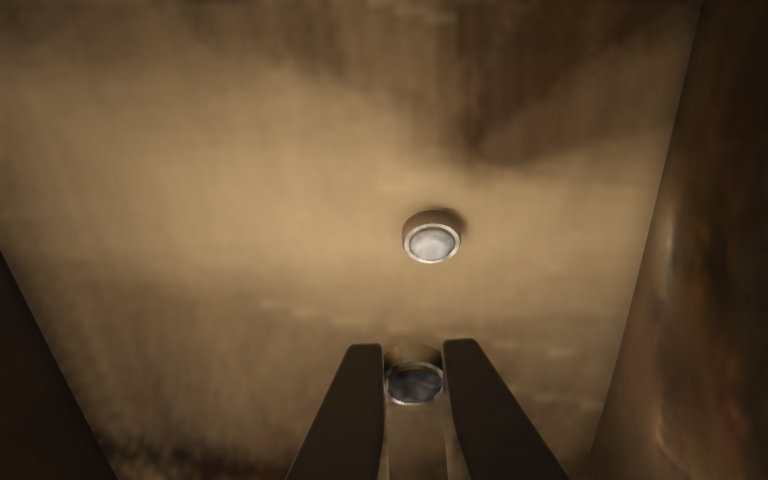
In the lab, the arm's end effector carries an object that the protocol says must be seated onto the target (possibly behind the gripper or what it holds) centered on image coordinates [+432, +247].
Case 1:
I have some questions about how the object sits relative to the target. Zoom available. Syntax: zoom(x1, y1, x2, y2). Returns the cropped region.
zoom(250, 170, 530, 450)
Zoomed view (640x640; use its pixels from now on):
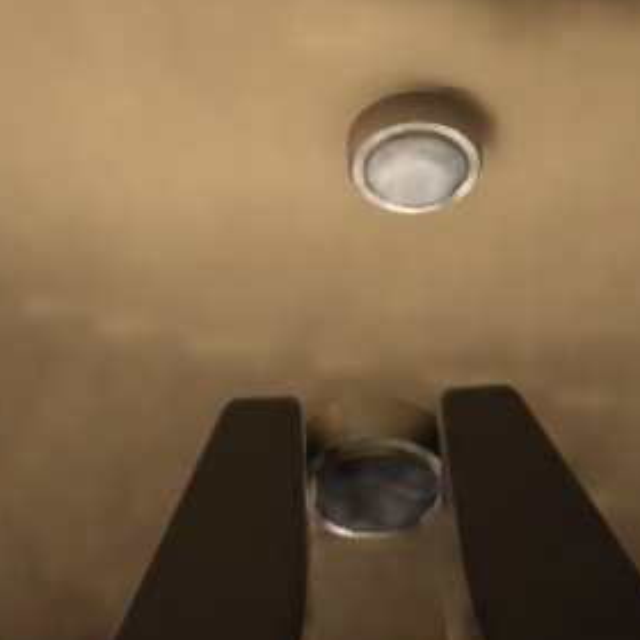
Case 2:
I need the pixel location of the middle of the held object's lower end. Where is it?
(371, 447)
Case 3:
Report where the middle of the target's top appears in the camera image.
(416, 176)
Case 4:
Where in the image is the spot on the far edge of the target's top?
(418, 222)
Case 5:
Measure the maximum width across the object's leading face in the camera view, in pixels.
160 px
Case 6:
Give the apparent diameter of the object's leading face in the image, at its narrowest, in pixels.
107 px
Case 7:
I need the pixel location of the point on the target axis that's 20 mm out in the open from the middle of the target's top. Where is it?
(434, 421)
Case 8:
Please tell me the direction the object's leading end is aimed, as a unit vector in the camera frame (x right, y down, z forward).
[-0.03, -0.64, 0.77]
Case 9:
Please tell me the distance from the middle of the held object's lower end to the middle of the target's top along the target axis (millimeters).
23.4 mm
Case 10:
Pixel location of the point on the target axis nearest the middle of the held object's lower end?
(438, 469)
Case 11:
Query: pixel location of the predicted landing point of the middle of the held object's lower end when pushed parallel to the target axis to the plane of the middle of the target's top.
(358, 153)
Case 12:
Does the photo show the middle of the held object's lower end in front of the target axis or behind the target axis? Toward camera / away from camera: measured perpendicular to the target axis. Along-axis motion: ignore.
In front
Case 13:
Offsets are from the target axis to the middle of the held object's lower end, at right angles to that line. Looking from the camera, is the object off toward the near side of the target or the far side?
Near side
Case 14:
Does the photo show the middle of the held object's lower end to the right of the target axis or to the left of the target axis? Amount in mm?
Left, 3.6 mm
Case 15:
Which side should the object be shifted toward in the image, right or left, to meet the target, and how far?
Right, 3.6 mm
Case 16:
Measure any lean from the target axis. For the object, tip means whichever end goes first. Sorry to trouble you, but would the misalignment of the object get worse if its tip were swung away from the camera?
Yes
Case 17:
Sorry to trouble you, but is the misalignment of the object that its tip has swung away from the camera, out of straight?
Yes
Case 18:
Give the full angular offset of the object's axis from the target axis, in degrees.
4.3°
